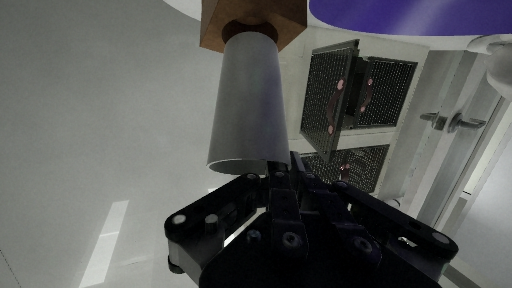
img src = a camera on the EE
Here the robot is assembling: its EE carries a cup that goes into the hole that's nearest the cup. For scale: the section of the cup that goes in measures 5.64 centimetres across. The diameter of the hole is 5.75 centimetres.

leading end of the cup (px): (251, 54)
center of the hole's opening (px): (250, 38)
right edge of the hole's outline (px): (278, 39)
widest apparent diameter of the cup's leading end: 54 px
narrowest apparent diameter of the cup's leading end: 41 px
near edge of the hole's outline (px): (250, 16)
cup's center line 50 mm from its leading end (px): (250, 99)
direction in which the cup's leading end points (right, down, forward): [0.01, -0.95, 0.32]
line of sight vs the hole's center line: 55 deg
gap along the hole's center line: 21.8 mm
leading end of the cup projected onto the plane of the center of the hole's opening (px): (251, 33)
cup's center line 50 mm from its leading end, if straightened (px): (249, 104)
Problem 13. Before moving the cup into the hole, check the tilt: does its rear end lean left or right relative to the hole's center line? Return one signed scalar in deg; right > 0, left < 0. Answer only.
0
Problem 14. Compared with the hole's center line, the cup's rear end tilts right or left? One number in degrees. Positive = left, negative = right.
0
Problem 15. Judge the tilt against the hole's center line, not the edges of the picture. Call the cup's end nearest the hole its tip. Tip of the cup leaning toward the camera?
No
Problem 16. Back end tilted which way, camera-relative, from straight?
Toward the camera.
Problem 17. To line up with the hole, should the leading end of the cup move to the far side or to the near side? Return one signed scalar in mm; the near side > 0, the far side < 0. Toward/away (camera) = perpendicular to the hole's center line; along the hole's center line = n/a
-7.2
